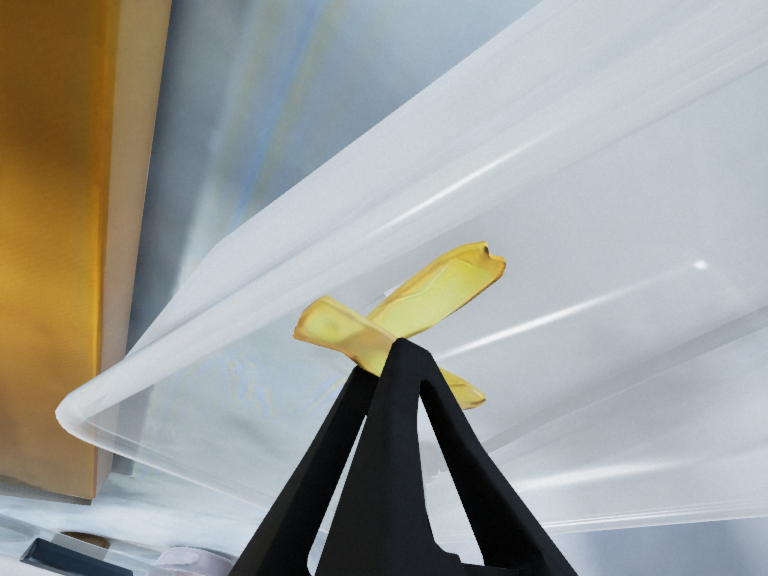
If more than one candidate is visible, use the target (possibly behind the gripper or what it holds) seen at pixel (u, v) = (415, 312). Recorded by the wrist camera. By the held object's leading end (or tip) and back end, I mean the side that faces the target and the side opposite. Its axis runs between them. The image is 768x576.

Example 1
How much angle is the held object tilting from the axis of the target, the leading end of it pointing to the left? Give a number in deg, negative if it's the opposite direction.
1

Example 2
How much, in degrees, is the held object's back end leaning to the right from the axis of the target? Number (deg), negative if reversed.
1

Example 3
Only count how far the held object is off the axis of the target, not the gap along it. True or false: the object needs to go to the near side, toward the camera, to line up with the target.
True

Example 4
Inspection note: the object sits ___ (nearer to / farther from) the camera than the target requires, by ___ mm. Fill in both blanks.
Farther from, 2.7 mm

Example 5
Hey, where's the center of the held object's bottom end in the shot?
(399,364)

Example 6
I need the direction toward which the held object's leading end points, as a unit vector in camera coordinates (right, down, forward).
[0.03, -0.70, 0.71]

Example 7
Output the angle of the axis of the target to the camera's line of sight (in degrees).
48

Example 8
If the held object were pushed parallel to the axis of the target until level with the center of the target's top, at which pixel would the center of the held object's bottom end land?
(400,316)

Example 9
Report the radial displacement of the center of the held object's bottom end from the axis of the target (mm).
6.4
